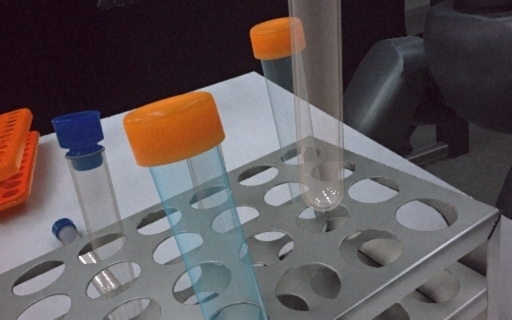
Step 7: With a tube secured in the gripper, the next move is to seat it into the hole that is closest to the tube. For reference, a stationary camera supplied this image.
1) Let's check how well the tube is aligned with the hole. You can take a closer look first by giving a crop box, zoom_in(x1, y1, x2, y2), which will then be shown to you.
zoom_in(200, 70, 420, 290)
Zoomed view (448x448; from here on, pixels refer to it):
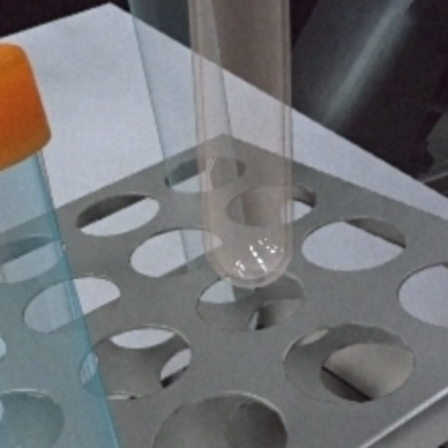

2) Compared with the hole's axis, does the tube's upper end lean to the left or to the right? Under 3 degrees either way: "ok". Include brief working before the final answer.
Bottom at (249, 283)
30 mm back along its center line: (243, 113)
If it were straight, that would be at (222, 121)
The difference has a component of 21.6 px to the right
At about 6.48 px/mm, that's 21.6 / 6.48 = 3.3 mm
Its upper end leans asin(3.3 / 30) = 6° that way, so its bottom points to the left
Answer: right

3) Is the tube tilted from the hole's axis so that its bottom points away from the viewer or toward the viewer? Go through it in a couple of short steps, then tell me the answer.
If it were straight, the tube would be seen about 57° from end-on
It's seen about 62° from end-on
Its upper end leans 62 - 57 = 5° away from the viewer, so its bottom points toward the viewer
Answer: toward
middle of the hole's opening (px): (250, 298)
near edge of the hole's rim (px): (255, 330)
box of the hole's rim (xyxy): [196, 269, 304, 331]
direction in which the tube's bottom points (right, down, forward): [0.09, 0.93, 0.35]
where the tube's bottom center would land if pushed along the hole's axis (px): (252, 296)
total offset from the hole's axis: 0.7 mm
